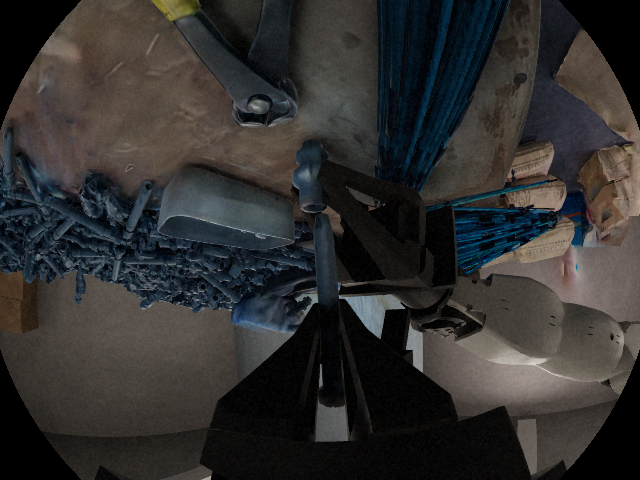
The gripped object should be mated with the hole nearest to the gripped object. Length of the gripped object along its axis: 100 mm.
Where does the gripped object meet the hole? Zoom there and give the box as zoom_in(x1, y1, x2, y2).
zoom_in(260, 190, 370, 300)
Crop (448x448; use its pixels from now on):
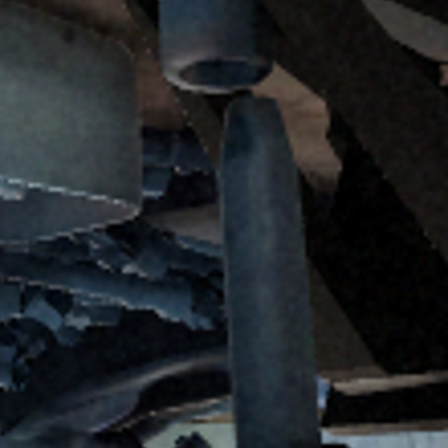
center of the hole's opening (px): (218, 73)
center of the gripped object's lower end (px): (251, 104)
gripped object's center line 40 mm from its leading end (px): (276, 411)
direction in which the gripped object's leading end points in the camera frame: [-0.07, -0.97, 0.25]
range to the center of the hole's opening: 12.8 cm
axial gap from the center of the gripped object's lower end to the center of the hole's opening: 5.0 mm
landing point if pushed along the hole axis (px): (250, 69)
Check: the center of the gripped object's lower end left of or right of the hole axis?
right
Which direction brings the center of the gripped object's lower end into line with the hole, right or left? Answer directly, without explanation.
left
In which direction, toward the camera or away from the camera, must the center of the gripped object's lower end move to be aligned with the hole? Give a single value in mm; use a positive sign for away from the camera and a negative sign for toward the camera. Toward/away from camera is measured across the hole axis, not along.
0.9
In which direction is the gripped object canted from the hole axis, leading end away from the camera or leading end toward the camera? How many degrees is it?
away, 1 deg
